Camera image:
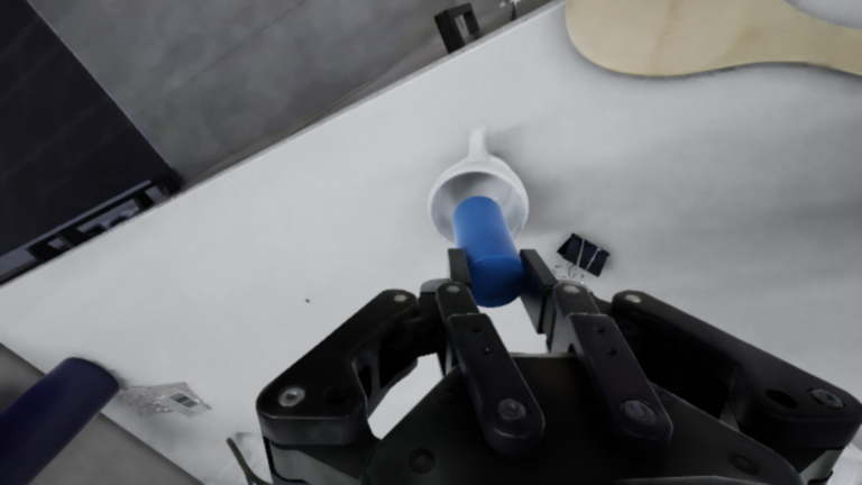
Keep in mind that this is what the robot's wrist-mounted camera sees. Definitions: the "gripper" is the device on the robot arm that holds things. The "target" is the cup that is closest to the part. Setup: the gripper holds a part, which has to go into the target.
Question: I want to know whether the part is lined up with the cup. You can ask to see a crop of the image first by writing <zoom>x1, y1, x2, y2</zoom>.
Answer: <zoom>400, 90, 600, 290</zoom>
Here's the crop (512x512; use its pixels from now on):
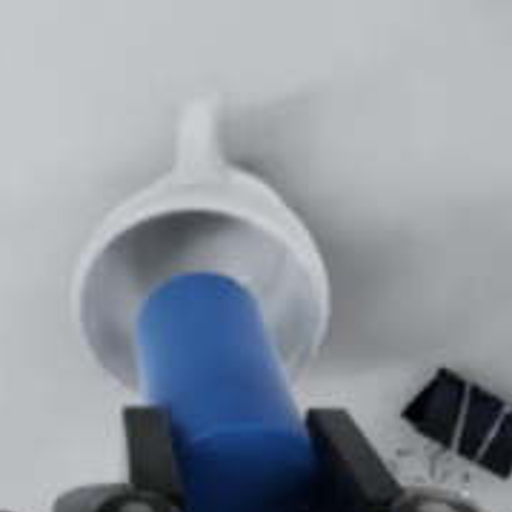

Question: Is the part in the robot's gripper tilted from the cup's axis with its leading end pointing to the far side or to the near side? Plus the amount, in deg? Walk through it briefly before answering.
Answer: Leading end at [198, 329]
50 mm back along its center line: [230, 458]
If it were straight, that would be at [175, 468]
The difference has a component of 15.2 px to the near side
At about 4.26 px/mm, that's 15.2 / 4.26 = 3.6 mm
Its rear end leans asin(3.6 / 50) = 4° that way, so its leading end points to the far side
=> 4° to the far side

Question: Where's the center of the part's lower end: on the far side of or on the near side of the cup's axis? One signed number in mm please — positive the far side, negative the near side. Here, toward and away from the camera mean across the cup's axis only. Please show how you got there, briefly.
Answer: Leading end at [198, 329], cup at [195, 319]
Gap along the axis ≈ 15.0 mm
Pushed straight in, it lands at [203, 298]
Its miss has a component of 21.8 px to the near side
Scale that way ≈ 3.61 px/mm
Offset = 21.8 / 3.61 = 6.0 mm
=> -6.0

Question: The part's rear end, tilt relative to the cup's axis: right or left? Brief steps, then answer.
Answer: Leading end at [198, 329]
50 mm back along its center line: [230, 458]
If it were straight, that would be at [175, 468]
The difference has a component of 52.8 px right
At about 5.48 px/mm, that's 52.8 / 5.48 = 9.6 mm
Its rear end leans asin(9.6 / 50) = 11° that way, so its leading end points left
=> right

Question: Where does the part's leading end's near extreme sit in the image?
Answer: [207, 270]

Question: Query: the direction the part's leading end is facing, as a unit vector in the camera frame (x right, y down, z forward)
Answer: [-0.01, -0.52, 0.85]

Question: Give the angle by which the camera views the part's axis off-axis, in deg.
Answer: 29

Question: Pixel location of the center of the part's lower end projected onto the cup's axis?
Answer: [190, 351]
